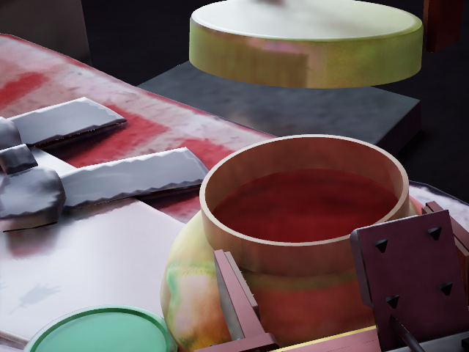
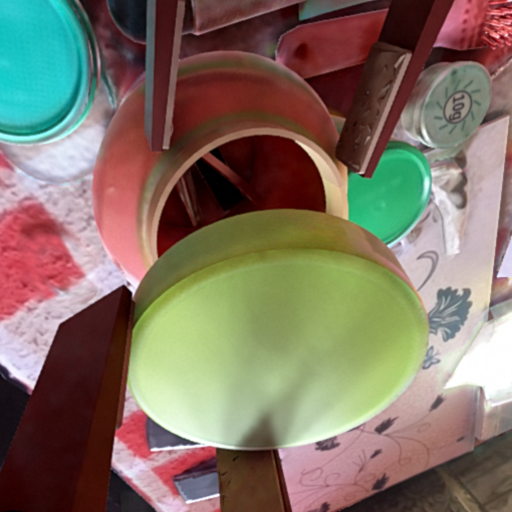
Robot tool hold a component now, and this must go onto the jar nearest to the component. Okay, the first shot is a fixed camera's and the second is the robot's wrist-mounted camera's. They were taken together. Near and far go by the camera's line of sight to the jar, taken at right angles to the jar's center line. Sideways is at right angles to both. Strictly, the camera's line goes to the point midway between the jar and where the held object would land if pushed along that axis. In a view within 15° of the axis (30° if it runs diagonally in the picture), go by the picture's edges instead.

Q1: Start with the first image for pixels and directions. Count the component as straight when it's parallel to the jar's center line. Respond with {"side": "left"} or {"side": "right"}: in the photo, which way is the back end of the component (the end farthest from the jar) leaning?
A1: {"side": "right"}

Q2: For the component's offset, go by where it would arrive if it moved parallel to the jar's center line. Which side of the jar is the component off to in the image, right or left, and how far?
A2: Right, 4 mm

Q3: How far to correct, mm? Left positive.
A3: 4 mm

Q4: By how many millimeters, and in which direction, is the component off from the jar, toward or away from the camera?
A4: 15 mm away from the camera

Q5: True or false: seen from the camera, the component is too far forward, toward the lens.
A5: False

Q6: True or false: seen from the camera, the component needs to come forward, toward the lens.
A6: True

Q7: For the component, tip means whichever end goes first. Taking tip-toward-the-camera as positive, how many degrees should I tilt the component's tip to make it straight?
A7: -13 degrees
